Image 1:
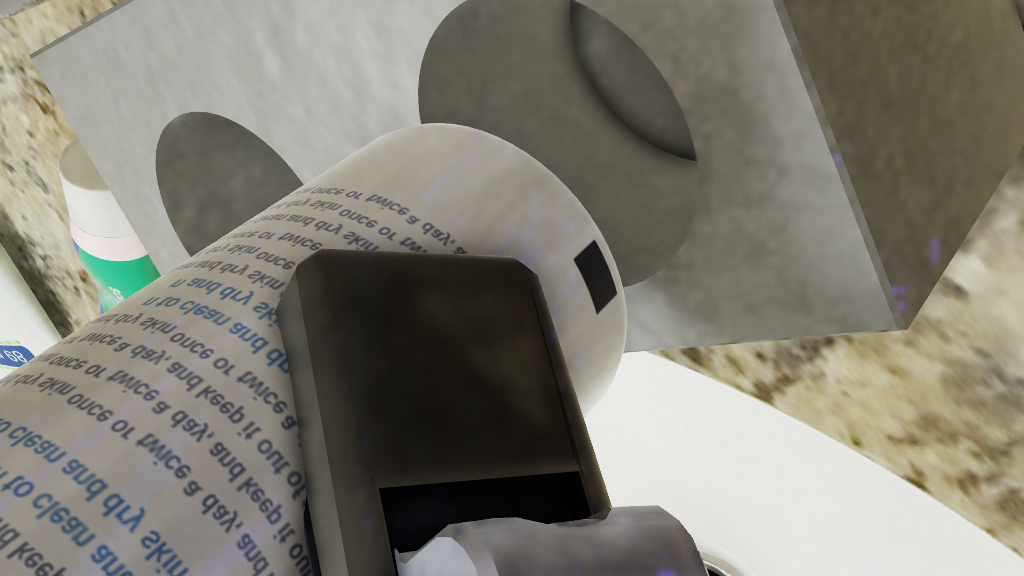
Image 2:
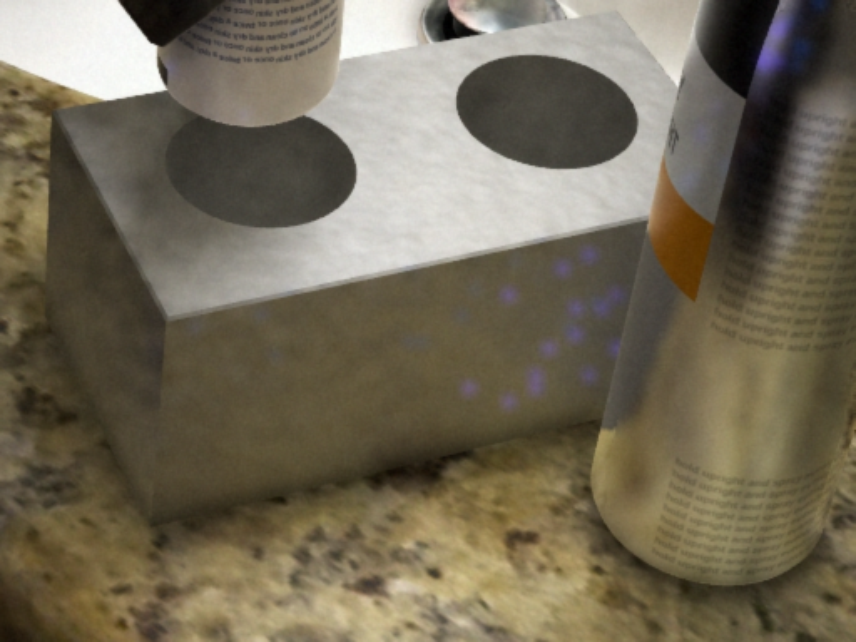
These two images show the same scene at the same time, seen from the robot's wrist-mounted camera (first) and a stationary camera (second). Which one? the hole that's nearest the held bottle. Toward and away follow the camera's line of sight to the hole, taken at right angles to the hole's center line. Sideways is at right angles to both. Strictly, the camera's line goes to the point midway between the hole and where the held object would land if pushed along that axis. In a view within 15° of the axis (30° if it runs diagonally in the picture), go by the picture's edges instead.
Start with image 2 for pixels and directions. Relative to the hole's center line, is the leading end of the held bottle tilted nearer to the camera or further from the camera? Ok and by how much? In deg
3° further
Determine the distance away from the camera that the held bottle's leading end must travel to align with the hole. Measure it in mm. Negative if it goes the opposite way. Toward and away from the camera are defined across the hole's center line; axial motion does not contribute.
-4.3
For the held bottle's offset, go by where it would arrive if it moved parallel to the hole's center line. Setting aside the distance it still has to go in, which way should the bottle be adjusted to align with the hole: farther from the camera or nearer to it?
Nearer
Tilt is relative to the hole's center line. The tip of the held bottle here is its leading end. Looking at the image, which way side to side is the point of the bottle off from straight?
Right
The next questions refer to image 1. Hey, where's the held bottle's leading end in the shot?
x=489, y=269
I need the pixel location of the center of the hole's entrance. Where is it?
x=549, y=148
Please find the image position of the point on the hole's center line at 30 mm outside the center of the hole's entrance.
x=395, y=271
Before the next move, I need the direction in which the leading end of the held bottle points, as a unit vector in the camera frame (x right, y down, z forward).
[0.54, -0.48, 0.69]
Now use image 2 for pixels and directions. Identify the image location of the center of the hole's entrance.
x=261, y=165
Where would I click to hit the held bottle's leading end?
x=247, y=75
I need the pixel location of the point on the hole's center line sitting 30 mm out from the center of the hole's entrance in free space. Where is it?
x=272, y=51
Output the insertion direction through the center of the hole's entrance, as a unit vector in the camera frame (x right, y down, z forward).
[-0.12, 0.74, 0.67]
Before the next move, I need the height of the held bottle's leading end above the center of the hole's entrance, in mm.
20.0
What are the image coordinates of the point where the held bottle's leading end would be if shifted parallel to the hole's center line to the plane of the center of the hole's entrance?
x=240, y=150
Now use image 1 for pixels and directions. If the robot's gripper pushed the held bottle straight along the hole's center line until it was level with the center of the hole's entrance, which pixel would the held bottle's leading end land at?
x=583, y=187
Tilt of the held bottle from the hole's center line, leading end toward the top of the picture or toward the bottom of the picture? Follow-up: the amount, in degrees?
0°
